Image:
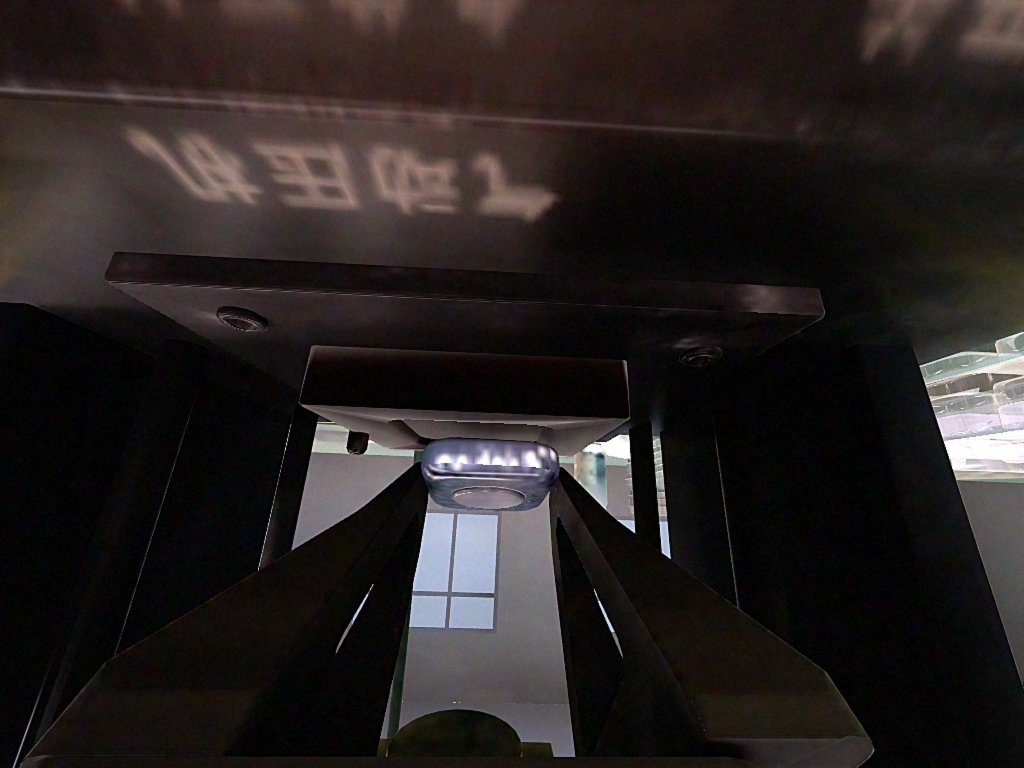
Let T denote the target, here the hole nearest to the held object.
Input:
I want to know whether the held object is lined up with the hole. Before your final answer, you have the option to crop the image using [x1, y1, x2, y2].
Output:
[300, 220, 670, 590]
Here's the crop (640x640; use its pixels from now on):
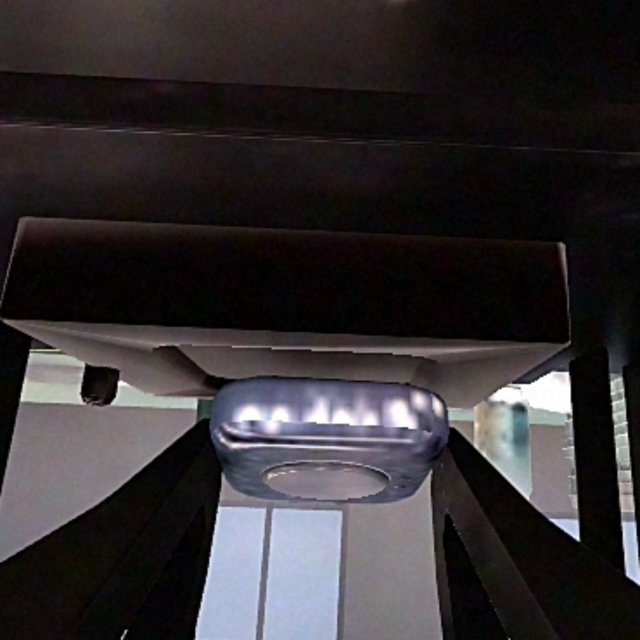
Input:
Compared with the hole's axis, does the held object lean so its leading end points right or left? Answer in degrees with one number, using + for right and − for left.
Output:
0
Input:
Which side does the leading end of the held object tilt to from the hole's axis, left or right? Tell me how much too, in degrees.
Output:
0 degrees
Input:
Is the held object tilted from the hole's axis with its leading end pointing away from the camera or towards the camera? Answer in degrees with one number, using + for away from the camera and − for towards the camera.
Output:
14
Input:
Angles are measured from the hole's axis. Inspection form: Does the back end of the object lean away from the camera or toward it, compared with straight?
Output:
The back end leans 14° toward the camera.
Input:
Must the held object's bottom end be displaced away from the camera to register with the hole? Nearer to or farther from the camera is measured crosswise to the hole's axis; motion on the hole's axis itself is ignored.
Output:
yes
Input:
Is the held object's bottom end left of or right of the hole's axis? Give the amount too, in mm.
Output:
5.4 mm right
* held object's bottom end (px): [328, 422]
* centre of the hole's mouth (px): [302, 377]
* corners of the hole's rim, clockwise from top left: [137, 342], [446, 356], [412, 400], [205, 392]
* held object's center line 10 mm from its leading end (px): [325, 477]
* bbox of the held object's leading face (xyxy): [210, 368, 456, 461]
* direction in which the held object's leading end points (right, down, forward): [0.02, -0.85, 0.52]
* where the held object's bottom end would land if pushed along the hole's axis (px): [331, 376]
